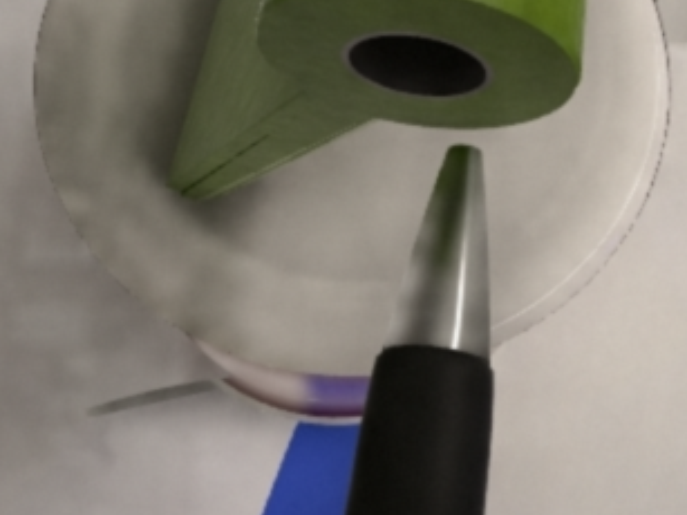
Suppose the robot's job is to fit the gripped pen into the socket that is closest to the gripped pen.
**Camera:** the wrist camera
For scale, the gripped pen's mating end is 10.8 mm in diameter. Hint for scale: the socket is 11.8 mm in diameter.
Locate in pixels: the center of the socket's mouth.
(417, 67)
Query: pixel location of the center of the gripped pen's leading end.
(465, 152)
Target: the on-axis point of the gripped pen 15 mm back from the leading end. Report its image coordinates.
(443, 312)
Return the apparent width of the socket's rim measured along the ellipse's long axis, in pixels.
139
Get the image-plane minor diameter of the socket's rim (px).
57
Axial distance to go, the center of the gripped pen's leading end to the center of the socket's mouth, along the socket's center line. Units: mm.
2.8 mm
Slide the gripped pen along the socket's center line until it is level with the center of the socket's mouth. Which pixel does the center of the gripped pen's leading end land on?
(468, 124)
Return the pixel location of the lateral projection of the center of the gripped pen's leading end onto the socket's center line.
(412, 98)
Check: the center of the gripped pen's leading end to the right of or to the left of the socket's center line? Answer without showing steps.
right
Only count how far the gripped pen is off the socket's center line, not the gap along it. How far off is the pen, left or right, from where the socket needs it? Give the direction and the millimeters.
5.3 mm right
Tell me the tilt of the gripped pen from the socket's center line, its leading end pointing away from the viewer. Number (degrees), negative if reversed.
4
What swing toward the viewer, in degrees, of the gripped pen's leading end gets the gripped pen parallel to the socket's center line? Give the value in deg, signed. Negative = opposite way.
4
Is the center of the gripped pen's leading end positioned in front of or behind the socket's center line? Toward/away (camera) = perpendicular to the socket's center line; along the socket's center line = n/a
behind
